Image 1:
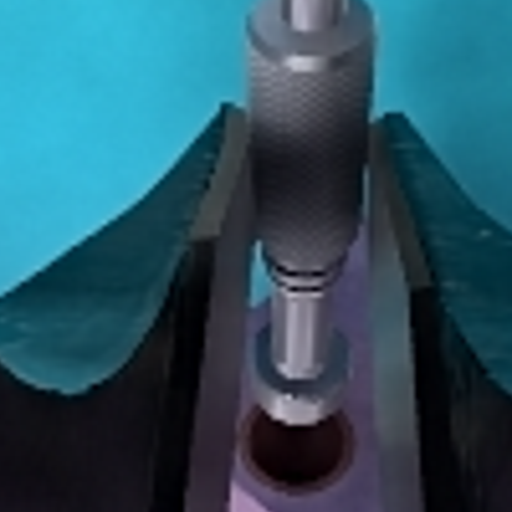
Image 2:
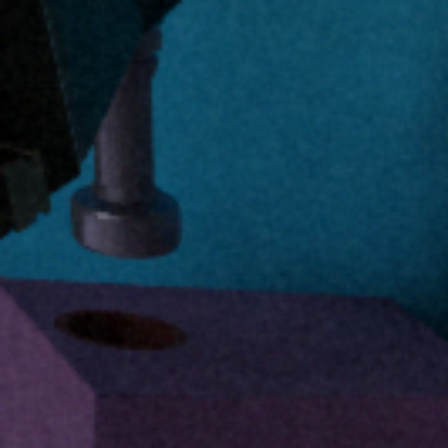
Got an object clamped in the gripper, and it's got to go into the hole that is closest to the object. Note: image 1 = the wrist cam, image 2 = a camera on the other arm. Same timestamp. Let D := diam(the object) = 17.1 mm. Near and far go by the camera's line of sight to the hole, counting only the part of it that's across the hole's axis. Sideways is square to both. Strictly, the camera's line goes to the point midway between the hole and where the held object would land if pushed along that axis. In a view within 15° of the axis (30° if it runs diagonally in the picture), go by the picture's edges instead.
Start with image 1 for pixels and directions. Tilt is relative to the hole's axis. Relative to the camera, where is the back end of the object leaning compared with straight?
Toward the camera
